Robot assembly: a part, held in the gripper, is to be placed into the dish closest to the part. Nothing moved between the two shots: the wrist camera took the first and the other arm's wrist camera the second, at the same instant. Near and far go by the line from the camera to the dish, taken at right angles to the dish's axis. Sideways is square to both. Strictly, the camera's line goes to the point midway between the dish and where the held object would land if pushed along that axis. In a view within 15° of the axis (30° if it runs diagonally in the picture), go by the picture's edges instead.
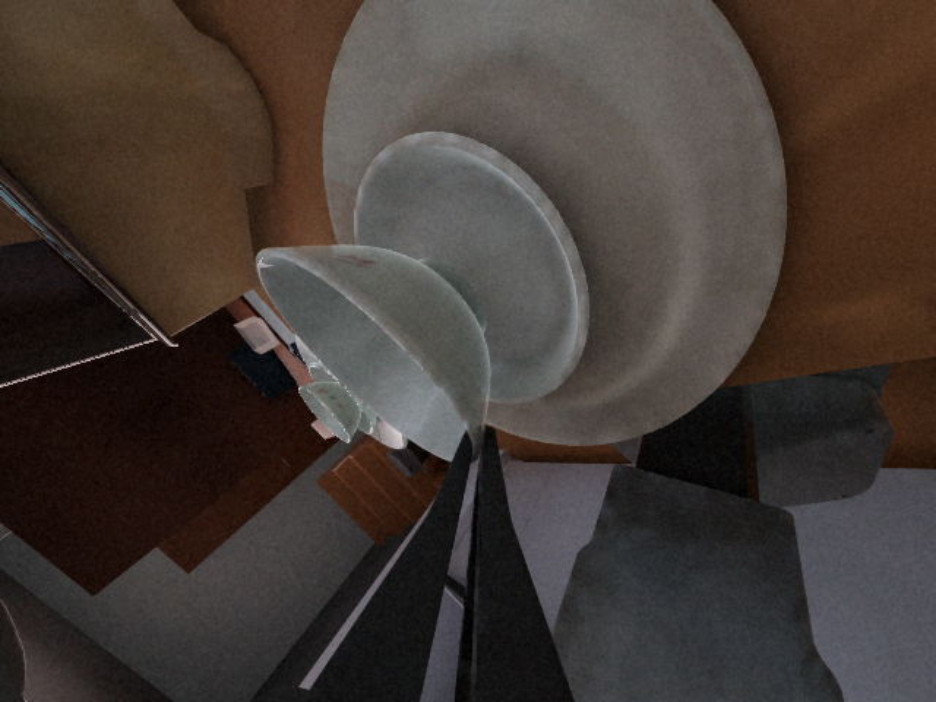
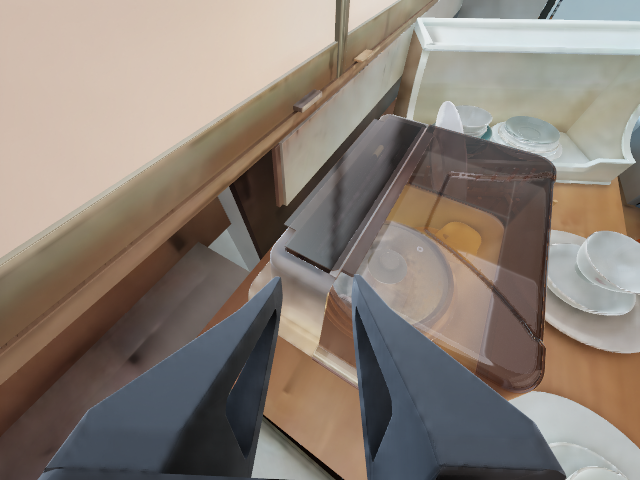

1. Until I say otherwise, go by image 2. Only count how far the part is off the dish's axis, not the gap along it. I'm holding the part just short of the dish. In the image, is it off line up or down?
up
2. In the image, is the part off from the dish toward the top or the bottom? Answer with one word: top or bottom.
top
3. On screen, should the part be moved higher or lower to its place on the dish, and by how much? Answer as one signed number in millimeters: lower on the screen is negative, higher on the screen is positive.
-4 mm
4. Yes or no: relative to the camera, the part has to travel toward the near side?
Yes
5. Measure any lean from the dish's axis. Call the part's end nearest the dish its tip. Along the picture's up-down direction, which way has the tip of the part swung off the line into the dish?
Upward
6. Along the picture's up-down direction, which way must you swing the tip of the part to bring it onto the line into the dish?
Downward
